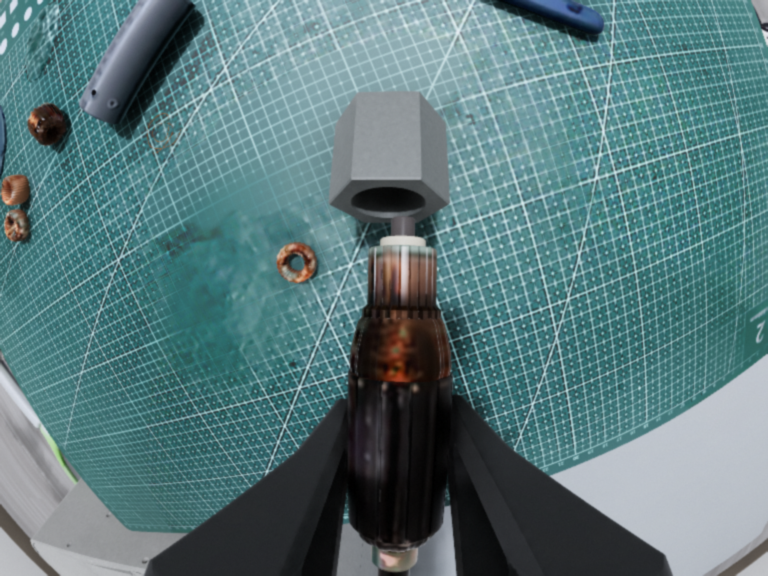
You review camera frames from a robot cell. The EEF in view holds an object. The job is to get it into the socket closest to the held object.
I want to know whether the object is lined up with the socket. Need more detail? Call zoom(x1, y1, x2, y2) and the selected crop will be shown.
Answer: zoom(200, 100, 620, 520)
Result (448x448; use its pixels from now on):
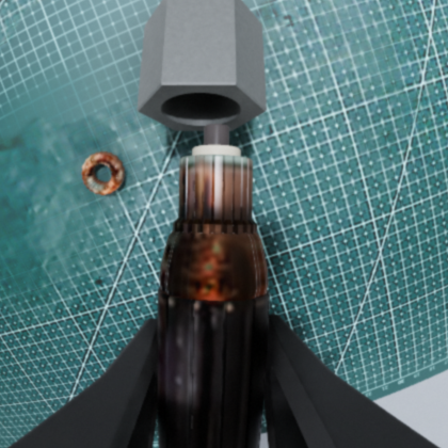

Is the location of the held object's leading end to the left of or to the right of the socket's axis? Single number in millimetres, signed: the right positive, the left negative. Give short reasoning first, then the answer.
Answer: Leading end at [216, 126], socket at [201, 110]
Gap along the axis ≈ 2.5 mm
Pushed straight in, it lands at [216, 117]
Its miss has a component of 15.5 px to the right
Scale that way ≈ 3.81 px/mm
Offset = 15.5 / 3.81 = 4.1 mm
Answer: 4.1

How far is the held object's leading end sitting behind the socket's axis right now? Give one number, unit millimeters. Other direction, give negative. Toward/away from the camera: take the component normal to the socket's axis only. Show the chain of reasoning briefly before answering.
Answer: Leading end at [216, 126], socket at [201, 110]
Gap along the axis ≈ 2.5 mm
Pushed straight in, it lands at [216, 117]
Its miss has a component of 6.5 px away from the viewer
Scale that way ≈ 1.52 px/mm
Offset = 6.5 / 1.52 = 4.3 mm
Answer: 4.3

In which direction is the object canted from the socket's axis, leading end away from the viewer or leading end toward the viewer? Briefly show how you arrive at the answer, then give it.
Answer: If it were straight, the object would be seen about 68° from end-on
It's seen about 78° from end-on
Its back end leans 78 - 68 = 10° away from the viewer, so its leading end points toward the viewer
Answer: toward

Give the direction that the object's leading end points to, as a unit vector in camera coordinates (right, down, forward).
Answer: [0.02, -1.00, 0.03]

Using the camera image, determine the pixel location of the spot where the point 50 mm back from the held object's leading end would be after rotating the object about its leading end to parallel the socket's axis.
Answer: [213, 319]

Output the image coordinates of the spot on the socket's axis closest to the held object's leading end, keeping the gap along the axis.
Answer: [201, 119]
